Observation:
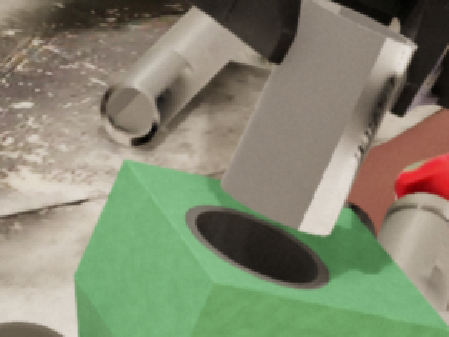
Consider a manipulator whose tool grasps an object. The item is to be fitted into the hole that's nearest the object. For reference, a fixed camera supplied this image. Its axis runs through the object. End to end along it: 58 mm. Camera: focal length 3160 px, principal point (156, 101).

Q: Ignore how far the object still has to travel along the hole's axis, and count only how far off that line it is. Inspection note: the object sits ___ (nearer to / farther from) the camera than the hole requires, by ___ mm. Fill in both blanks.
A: Nearer to, 11.1 mm
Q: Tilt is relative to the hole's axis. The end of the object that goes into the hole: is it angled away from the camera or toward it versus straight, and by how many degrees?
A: Toward the camera, 10°
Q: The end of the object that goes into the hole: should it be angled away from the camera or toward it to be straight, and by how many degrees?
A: Away from the camera, 10°
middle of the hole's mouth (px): (257, 246)
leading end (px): (275, 209)
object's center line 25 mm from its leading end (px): (312, 128)
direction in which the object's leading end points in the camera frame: [-0.41, 0.90, 0.15]
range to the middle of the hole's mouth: 89.0 cm
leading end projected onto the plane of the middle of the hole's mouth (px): (252, 259)
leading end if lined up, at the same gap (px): (280, 197)
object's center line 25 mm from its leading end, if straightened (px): (310, 131)
